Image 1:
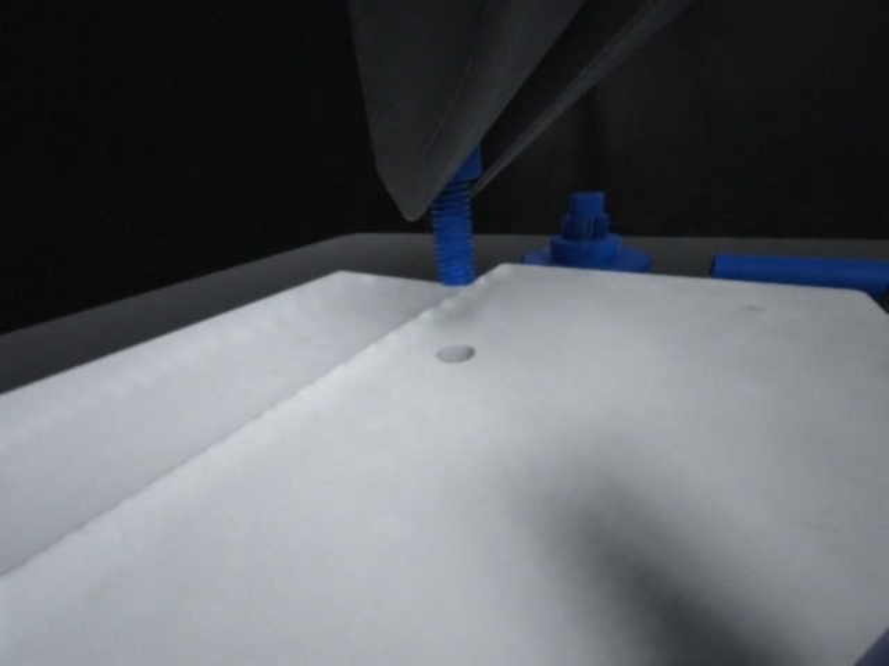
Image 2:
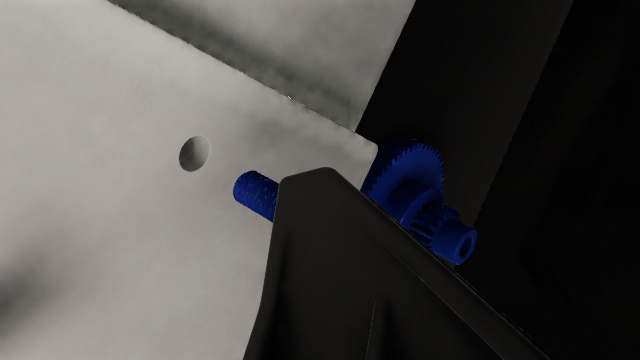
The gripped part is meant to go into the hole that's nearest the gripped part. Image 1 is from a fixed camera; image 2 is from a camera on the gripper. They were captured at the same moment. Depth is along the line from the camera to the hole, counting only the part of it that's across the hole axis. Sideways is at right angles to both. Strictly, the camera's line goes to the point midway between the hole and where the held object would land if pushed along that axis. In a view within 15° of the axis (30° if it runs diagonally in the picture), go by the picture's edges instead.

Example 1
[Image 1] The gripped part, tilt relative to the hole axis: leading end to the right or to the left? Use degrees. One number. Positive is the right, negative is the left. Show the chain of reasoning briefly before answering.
Leading end at (456, 280)
10 mm back along its center line: (452, 233)
If it were straight, that would be at (453, 233)
The difference has a component of 0.2 px to the left
At about 4.88 px/mm, that's 0.2 / 4.88 = 0.0 mm
Its rear end leans asin(0.0 / 10) = 0° that way
=> 0
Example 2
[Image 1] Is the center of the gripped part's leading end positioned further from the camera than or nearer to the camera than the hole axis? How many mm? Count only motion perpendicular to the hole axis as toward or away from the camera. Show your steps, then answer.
Image 1: leading end at (456, 280), hole at (455, 352)
Image 2: leading end at (246, 186), hole at (195, 153)
Let g be the gap along the axis, d the offset away from image 1's camera, and s the offset to the right in image 1
s ≈ 1.7 mm
In image 1 it looks 15.6 mm out along the axis: 0.87 g + 0.49 d - 0.01 s = 15.6
In image 2 it looks 0.7 mm across the axis (down is positive): -0.66 d + 0.75 s = 0.7
Solving: g = 17.5 mm, d = 0.9 mm
=> further, 0.9 mm
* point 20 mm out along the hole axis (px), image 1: (447, 271)
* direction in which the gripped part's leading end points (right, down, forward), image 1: [0.09, 0.89, 0.45]
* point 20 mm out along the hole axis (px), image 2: (250, 184)
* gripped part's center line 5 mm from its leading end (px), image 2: (260, 194)
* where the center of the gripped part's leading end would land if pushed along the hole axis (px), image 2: (198, 159)
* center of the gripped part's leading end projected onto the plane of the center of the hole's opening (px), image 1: (462, 350)
